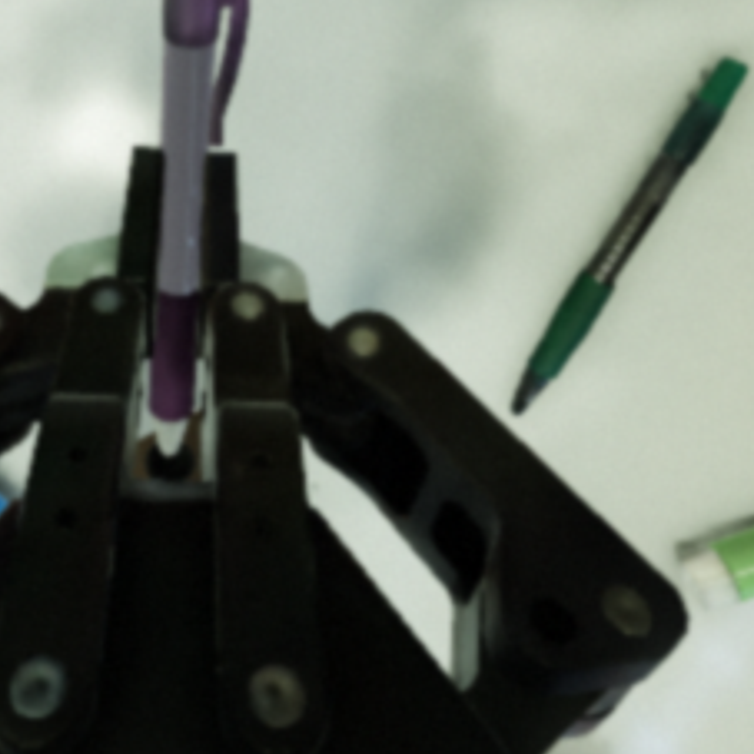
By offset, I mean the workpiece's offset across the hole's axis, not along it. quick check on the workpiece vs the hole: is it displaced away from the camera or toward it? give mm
toward the camera, 5.2 mm

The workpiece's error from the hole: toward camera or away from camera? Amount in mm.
Toward camera, 5.2 mm.

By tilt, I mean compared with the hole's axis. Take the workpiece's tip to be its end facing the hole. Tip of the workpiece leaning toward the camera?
Yes
